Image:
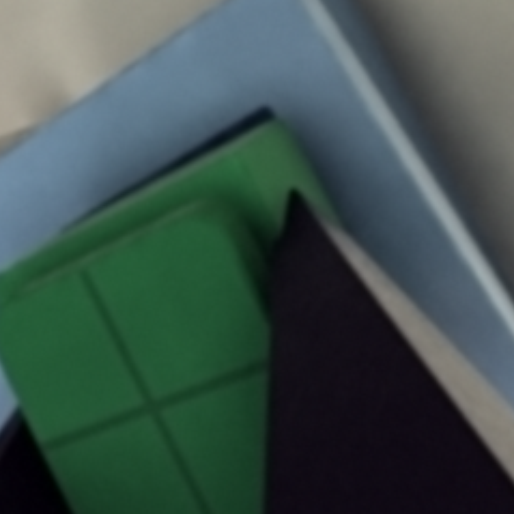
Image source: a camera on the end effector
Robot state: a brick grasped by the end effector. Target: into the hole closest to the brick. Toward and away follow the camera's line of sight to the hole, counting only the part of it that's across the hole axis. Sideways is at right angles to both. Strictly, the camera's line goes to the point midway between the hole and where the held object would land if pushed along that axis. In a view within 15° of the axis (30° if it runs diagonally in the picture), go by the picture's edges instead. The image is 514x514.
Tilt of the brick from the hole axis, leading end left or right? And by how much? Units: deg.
Right, 3°
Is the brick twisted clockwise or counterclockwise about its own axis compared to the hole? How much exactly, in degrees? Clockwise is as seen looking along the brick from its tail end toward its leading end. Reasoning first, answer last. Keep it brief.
Across its leading end, its midline runs from (173, 171) to (294, 400)
Matched to the hole, that would run from (168, 174) to (300, 398)
So it's rolled about 3° clockwise
So: Clockwise, 3°
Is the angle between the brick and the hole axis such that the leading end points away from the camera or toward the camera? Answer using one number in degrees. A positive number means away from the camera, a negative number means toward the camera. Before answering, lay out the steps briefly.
If it were straight, the brick would be seen about 31° from end-on
It's seen about 30° from end-on
Its tail end leans 31 - 30 = 1° toward the camera, so its leading end points away from the camera
So: 1
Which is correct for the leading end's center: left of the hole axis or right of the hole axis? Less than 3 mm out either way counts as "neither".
neither
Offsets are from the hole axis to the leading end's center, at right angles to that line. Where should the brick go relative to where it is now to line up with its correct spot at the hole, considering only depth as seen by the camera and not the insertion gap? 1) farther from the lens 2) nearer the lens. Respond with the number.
1
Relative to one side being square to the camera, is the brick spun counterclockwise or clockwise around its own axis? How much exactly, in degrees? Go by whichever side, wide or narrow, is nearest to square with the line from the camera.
Clockwise, 29°
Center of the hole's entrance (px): (227, 287)
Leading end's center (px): (233, 284)
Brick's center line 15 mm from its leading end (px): (190, 350)
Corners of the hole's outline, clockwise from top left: (56, 231), (267, 102), (425, 351), (192, 448)
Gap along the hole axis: 1.6 mm
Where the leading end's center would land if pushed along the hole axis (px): (236, 278)
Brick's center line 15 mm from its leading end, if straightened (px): (196, 357)
